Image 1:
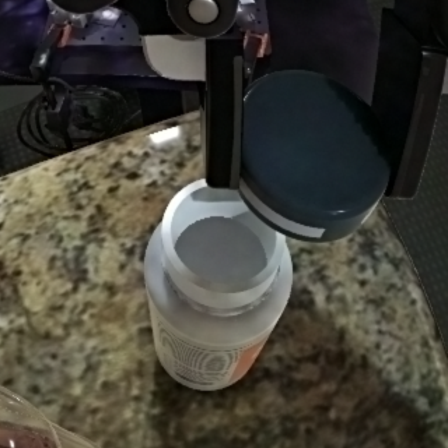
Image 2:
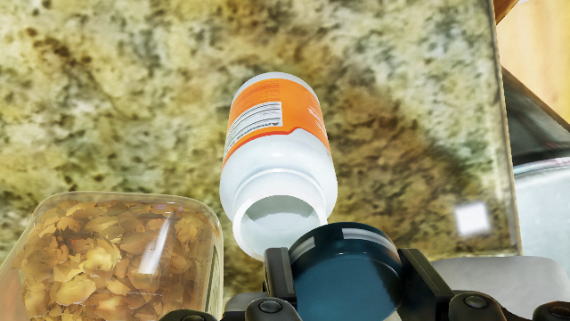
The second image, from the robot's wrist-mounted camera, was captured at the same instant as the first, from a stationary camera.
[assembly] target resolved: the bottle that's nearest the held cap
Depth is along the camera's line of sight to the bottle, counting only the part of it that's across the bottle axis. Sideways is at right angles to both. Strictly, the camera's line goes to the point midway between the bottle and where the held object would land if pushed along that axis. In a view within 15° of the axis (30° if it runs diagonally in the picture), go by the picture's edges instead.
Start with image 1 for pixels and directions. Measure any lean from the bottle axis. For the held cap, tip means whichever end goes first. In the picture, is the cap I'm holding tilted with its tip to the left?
Yes

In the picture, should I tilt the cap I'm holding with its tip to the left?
No

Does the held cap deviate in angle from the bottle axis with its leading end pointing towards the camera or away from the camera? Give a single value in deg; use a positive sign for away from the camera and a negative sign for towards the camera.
3
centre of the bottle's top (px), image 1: (223,231)
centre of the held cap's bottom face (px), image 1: (303,167)
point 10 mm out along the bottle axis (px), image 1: (225,213)
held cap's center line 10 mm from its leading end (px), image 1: (311,144)
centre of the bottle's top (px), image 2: (280,228)
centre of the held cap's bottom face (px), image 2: (340,264)
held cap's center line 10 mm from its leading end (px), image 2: (344,287)
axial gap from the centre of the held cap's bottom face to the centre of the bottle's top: 25.3 mm
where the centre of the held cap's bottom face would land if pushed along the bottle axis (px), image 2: (331,218)
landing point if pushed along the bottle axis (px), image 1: (288,219)

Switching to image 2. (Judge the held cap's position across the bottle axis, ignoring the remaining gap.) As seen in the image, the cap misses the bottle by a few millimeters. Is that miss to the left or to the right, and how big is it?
To the right, 20.0 mm

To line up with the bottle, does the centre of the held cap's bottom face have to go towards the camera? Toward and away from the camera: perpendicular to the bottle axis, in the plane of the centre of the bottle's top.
no

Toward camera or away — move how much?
1.8 mm away from the camera.
